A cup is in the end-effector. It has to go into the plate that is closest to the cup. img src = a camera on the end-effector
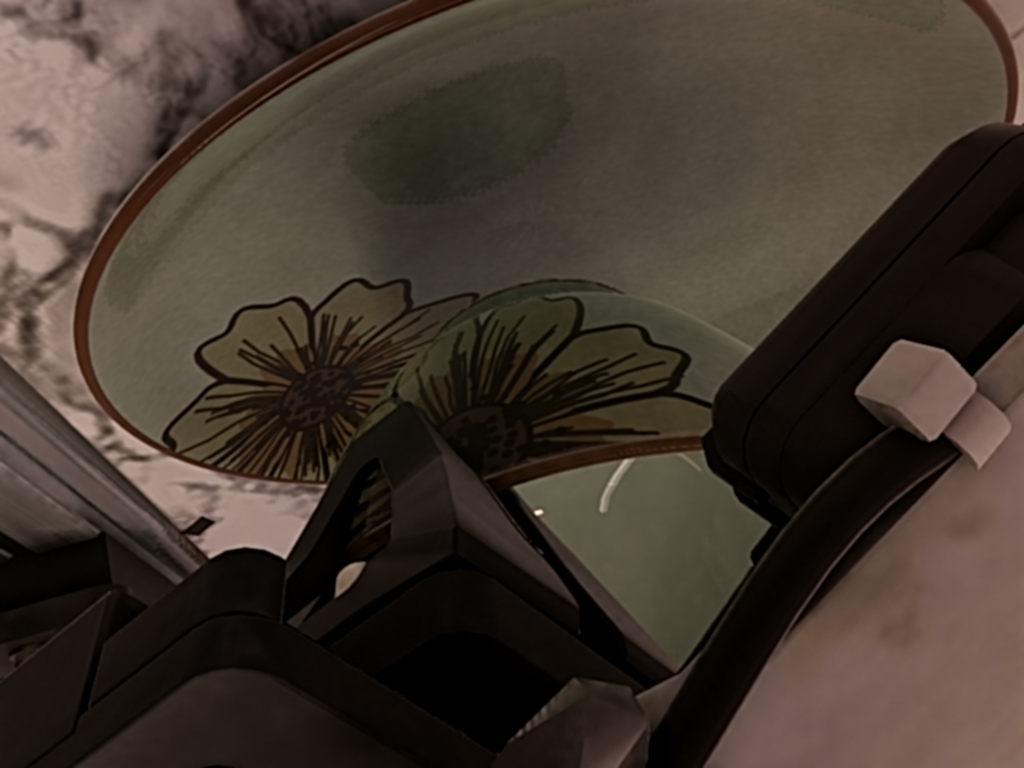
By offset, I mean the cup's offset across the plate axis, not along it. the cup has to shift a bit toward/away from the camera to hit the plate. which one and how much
toward, 9.5 mm

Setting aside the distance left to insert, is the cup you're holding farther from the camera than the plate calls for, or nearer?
Farther

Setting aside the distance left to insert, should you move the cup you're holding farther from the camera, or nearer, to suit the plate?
Nearer

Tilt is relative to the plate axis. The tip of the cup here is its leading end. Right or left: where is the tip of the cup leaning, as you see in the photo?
right

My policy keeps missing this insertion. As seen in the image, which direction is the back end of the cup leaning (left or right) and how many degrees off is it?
Left, 3 degrees

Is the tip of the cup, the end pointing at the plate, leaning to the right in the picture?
Yes

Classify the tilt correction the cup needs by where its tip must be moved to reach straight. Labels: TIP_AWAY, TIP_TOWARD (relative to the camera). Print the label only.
TIP_TOWARD

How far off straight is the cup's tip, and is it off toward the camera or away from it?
12°, away from the camera

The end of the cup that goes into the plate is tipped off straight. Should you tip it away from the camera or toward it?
toward

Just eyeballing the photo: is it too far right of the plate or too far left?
It's too far left.

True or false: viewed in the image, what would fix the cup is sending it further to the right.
True
